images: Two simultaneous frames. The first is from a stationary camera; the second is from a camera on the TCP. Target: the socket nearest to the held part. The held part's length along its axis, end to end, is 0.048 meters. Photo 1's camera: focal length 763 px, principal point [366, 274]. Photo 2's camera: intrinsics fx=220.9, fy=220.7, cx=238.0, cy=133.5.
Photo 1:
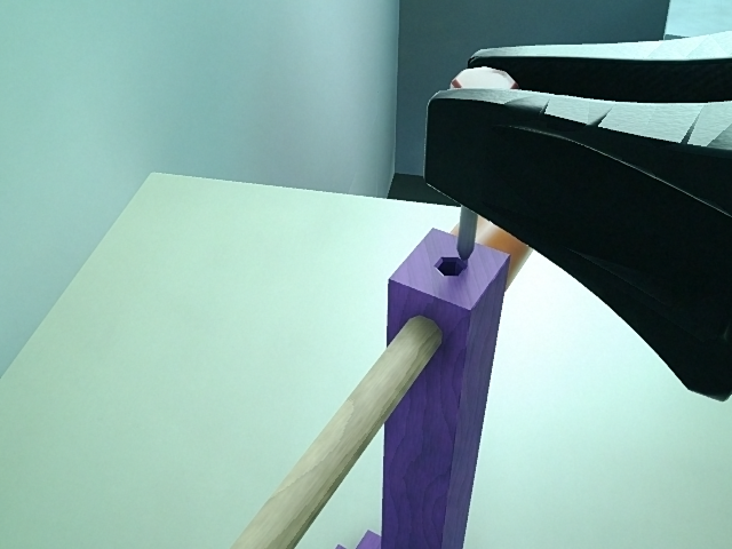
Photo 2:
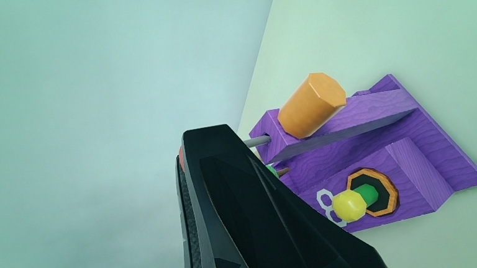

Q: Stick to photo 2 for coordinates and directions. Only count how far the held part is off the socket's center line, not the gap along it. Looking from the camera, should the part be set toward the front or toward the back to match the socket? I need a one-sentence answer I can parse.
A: It should be set toward the back.
